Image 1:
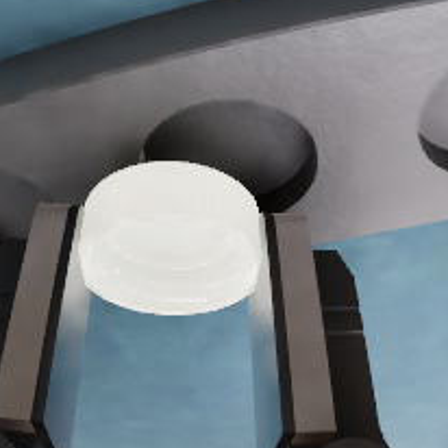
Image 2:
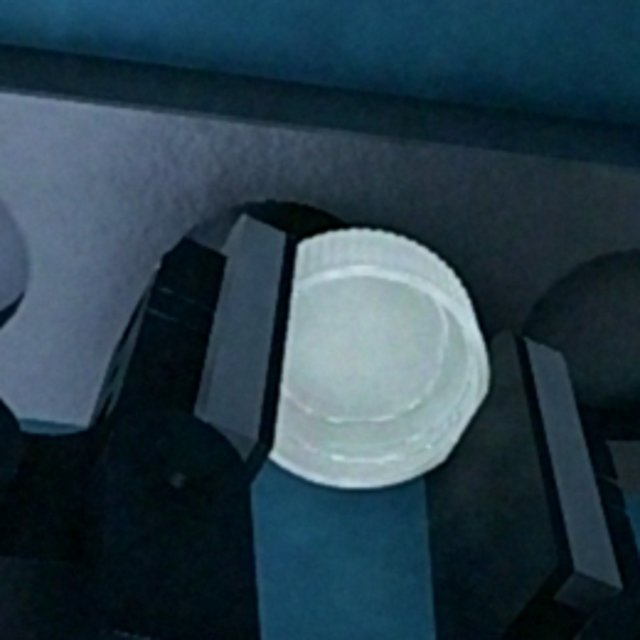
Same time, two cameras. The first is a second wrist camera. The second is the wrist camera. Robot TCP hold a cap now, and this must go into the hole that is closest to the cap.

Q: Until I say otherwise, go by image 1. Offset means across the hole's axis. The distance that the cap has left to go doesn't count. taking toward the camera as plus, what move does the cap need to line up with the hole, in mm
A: +4.5 mm
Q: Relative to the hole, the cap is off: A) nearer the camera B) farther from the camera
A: B
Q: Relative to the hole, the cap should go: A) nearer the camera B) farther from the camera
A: A
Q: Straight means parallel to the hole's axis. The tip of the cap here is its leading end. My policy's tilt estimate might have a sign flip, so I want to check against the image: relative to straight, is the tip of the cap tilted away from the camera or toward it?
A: The tip is tilted toward the camera.
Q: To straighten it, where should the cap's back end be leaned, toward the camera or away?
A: It should be leaned toward the camera.
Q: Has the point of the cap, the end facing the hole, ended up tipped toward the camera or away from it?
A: Toward the camera
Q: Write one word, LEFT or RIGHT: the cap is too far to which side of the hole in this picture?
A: LEFT
